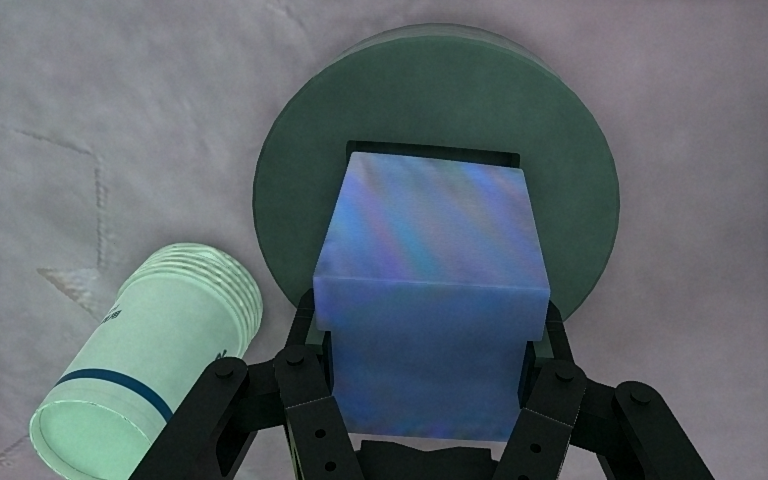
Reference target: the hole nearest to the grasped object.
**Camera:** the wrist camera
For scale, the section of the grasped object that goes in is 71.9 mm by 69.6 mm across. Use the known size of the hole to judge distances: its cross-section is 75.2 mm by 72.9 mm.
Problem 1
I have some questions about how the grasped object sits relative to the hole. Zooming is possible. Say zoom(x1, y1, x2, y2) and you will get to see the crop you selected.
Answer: zoom(260, 90, 610, 440)
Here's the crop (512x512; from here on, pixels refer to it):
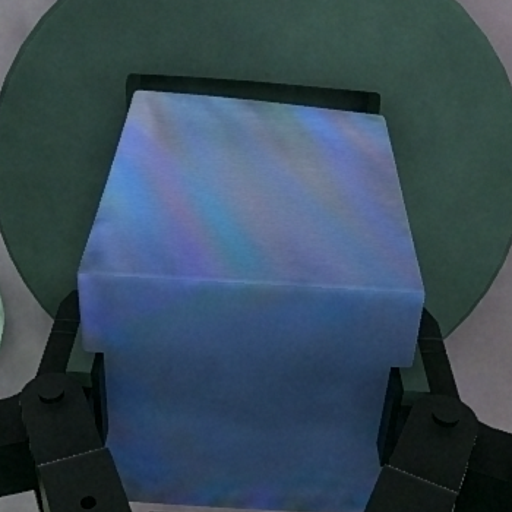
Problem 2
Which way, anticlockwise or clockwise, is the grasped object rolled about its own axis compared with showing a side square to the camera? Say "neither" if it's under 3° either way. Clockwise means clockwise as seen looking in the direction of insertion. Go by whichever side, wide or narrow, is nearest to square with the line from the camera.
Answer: clockwise
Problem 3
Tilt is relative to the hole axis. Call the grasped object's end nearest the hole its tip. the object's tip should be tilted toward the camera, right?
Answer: no
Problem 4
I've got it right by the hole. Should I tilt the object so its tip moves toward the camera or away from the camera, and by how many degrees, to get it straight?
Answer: Tip away from the camera, 5°
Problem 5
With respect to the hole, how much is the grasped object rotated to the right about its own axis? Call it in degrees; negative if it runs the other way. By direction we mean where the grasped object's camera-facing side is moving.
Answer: 2
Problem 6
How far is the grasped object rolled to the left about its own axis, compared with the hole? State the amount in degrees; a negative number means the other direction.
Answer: -2
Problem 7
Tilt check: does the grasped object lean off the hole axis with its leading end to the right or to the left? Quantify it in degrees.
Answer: 2° left
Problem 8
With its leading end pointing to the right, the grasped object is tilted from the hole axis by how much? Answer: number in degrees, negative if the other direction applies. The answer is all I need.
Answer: -2
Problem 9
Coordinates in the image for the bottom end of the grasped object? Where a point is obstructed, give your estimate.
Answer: [249, 211]
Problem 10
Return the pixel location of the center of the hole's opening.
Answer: [247, 201]
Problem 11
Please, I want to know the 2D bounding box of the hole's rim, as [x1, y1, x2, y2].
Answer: [126, 73, 389, 314]
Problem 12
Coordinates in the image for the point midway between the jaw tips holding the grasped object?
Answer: [245, 312]
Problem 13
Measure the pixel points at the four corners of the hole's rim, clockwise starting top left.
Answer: [126, 73], [389, 86], [355, 314], [129, 298]
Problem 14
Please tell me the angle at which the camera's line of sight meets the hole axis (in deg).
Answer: 26
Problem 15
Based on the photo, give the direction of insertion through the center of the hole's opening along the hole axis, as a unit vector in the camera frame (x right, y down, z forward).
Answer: [0.10, -0.46, 0.88]
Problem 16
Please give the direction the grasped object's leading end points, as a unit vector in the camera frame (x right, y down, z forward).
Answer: [0.08, -0.54, 0.84]
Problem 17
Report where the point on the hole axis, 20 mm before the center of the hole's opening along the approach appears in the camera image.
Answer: [245, 233]
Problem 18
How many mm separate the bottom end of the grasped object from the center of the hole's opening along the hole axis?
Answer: 6.4 mm
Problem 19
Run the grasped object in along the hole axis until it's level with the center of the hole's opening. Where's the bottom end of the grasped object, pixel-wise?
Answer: [250, 202]
